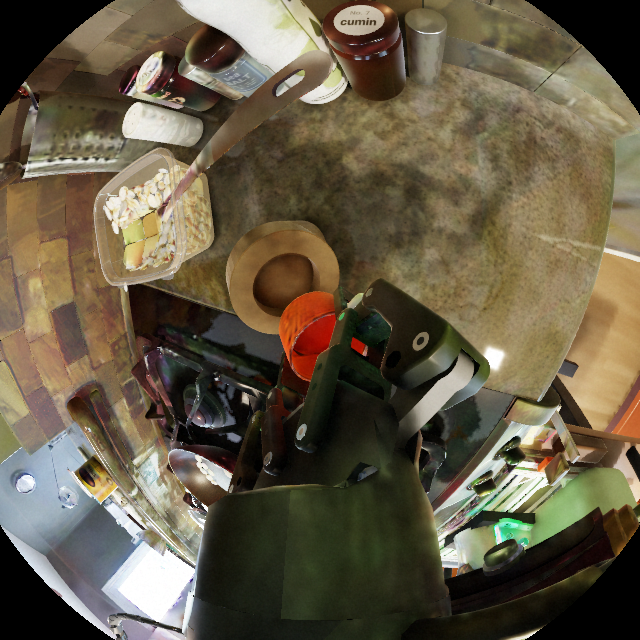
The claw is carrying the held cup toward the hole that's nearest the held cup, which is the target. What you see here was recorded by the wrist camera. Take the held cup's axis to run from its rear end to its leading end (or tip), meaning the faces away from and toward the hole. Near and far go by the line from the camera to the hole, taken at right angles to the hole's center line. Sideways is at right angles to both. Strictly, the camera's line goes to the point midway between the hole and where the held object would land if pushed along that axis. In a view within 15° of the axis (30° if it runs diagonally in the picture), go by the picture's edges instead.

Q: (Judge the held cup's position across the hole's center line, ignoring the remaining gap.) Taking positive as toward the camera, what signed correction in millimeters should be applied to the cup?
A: +22 mm
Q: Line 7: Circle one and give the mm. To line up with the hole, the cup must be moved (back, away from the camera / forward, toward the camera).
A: Forward, toward the camera, 22 mm
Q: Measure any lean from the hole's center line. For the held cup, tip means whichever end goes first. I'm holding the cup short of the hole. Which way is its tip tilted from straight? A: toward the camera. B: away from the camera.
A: B
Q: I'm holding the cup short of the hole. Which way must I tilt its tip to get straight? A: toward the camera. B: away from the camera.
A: A
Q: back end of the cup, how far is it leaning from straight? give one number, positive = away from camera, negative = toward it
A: -4.3°
